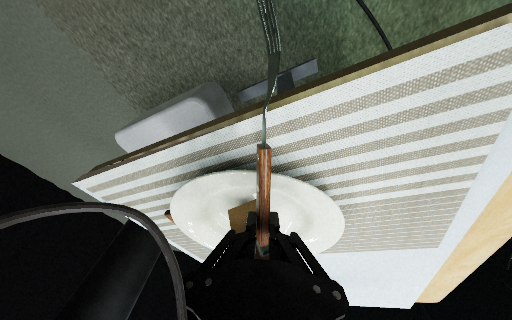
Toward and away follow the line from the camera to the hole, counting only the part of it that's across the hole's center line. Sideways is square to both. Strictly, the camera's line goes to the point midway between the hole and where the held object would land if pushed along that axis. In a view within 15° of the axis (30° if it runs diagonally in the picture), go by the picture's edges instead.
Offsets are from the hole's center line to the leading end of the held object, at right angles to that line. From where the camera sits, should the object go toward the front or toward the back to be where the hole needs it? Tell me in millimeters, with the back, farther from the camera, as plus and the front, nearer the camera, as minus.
-3 mm
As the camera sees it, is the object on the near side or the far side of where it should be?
the far side
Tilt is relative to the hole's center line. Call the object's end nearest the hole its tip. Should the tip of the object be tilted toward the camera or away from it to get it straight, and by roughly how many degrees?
Away from the camera, 9°
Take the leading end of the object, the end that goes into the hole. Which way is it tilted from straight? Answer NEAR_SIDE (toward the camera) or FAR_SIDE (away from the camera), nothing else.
NEAR_SIDE
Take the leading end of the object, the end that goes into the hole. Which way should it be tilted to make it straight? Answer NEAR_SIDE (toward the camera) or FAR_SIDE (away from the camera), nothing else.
FAR_SIDE
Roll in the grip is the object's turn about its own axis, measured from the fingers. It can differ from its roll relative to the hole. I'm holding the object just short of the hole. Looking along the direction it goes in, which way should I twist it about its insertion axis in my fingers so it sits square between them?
Clockwise
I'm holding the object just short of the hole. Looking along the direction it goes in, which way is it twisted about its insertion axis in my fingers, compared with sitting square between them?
Counterclockwise
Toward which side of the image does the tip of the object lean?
Left
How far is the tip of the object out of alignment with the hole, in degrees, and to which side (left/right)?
18 degrees, left
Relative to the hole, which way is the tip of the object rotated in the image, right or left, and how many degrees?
Left, 18 degrees
